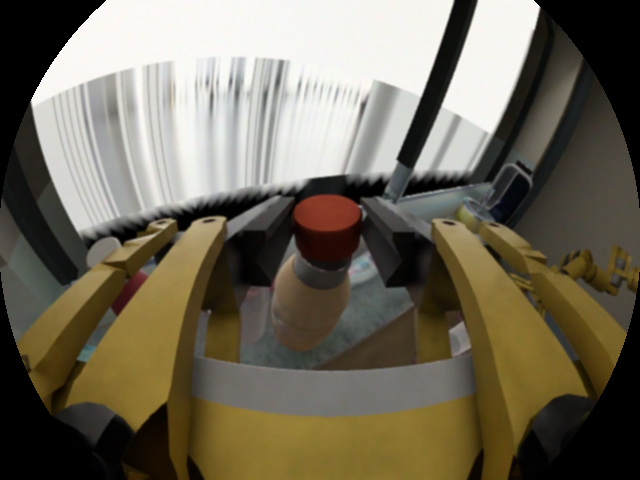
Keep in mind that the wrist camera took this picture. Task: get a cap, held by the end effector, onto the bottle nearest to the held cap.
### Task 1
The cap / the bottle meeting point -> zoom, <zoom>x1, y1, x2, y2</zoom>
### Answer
<zoom>250, 180, 370, 300</zoom>
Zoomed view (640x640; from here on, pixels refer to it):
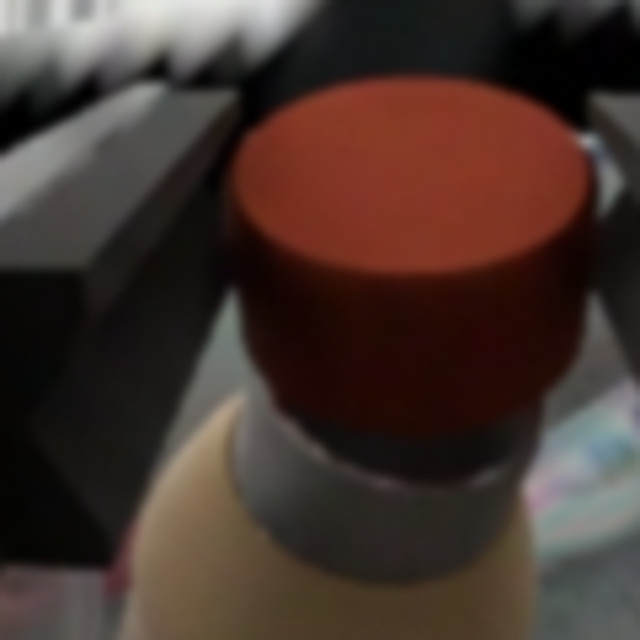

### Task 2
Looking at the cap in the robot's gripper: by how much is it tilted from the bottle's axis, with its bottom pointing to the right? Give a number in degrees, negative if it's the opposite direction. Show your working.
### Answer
Bottom at (413, 310)
20 mm back along its center line: (411, 163)
If it were straight, that would be at (458, 175)
The difference has a component of 48.4 px to the left
At about 9.63 px/mm, that's 48.4 / 9.63 = 5.0 mm
Its back end leans asin(5.0 / 20) = 14° that way, so its bottom points to the right
Final answer: 14

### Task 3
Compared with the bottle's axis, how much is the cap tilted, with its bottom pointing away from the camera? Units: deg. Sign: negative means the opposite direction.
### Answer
-1

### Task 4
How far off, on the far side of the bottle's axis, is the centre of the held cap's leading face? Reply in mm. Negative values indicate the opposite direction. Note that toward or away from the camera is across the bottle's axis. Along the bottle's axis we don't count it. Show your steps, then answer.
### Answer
Bottom at (413, 310), bottle at (405, 372)
Gap along the axis ≈ 6.3 mm
Pushed straight on, it lands at (400, 347)
Its miss has a component of 23.0 px further from the camera
Scale that way ≈ 6.06 px/mm
Offset = 23.0 / 6.06 = 3.8 mm
Final answer: 3.8

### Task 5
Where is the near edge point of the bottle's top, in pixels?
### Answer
(366, 488)

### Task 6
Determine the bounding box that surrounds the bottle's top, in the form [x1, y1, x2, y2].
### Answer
[251, 266, 552, 499]

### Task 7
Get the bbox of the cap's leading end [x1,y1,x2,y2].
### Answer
[239, 210, 587, 434]

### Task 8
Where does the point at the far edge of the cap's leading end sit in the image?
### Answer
(448, 211)

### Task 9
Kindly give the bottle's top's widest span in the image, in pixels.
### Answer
307 px

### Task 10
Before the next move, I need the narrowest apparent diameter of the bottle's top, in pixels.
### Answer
222 px
